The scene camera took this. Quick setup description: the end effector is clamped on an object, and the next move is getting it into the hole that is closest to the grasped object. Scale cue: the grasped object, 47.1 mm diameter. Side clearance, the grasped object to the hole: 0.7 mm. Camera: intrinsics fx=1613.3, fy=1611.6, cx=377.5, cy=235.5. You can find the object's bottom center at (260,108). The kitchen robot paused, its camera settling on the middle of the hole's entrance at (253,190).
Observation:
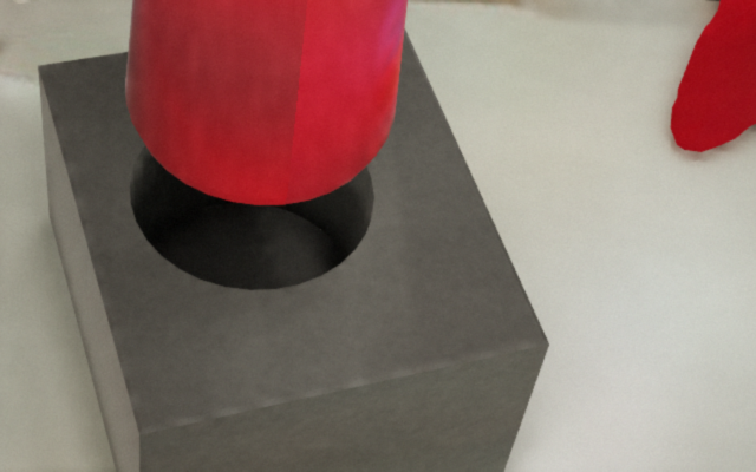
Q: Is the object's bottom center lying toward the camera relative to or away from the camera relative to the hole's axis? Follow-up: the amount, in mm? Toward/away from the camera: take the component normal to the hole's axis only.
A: toward, 12 mm
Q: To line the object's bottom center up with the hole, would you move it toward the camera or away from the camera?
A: away
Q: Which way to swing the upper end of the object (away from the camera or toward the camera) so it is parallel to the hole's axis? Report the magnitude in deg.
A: toward, 1 deg
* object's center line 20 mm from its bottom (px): (268,27)
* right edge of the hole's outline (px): (374,201)
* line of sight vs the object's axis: 43 deg
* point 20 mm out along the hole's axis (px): (258,124)
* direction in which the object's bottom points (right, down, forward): [-0.12, 0.61, 0.78]
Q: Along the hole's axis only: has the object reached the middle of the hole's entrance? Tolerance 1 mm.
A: no
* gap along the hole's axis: 38 mm
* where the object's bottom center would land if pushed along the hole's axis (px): (249,238)
